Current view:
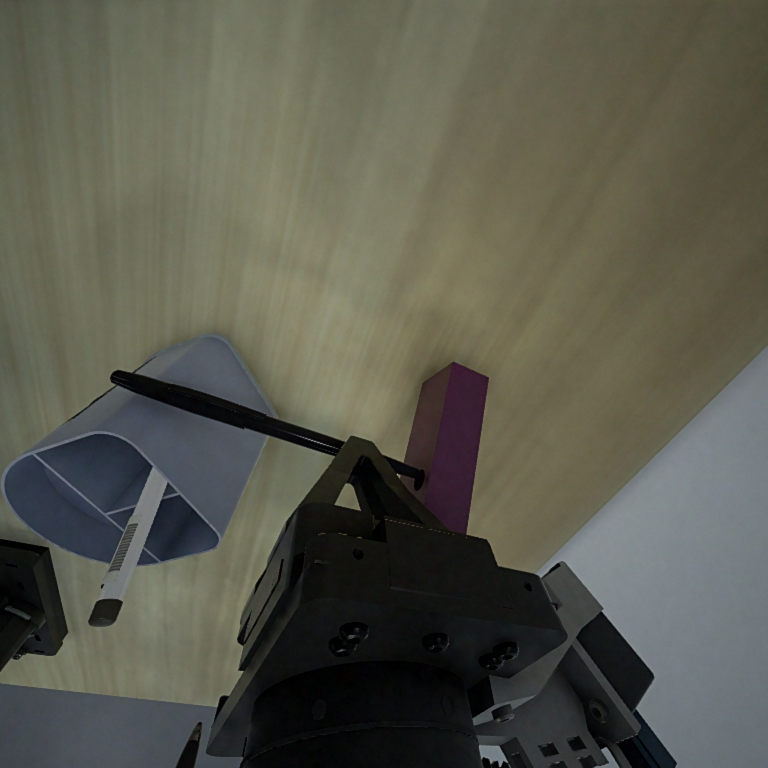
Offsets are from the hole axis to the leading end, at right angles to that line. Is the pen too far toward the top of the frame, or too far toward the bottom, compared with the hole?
Too far toward the top
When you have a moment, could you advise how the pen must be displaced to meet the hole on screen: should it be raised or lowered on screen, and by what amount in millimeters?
Lowered, 3 mm
